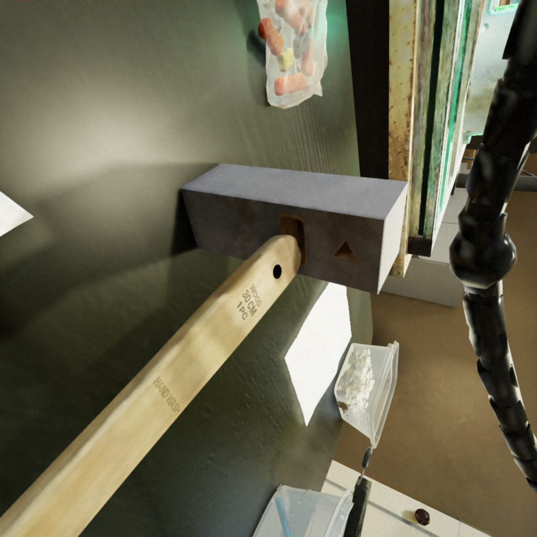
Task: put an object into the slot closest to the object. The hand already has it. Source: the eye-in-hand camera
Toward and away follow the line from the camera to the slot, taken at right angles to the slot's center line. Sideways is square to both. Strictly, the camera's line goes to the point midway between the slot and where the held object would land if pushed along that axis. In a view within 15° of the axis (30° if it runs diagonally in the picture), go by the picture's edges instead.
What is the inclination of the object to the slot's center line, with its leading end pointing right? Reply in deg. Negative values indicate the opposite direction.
-1
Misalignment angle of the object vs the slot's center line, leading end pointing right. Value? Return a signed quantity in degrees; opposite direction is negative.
-1
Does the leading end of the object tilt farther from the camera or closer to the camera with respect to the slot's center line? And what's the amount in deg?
1 degree closer
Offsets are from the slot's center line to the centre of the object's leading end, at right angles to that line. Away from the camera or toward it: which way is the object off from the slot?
toward
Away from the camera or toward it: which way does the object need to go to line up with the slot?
away
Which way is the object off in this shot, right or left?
It's off to the right.
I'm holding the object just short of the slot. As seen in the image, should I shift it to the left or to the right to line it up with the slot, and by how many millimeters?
To the left, 1.5 mm
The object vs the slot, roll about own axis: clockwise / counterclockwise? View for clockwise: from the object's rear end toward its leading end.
Counterclockwise
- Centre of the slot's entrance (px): (293, 241)
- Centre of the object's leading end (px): (293, 245)
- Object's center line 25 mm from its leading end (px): (267, 275)
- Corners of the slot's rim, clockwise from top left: (279, 215), (303, 219), (306, 265), (284, 260)
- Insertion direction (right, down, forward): [0.51, -0.56, 0.65]
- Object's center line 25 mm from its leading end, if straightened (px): (267, 275)
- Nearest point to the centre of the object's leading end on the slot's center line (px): (288, 246)
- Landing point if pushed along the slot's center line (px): (298, 240)
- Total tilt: 1 degree
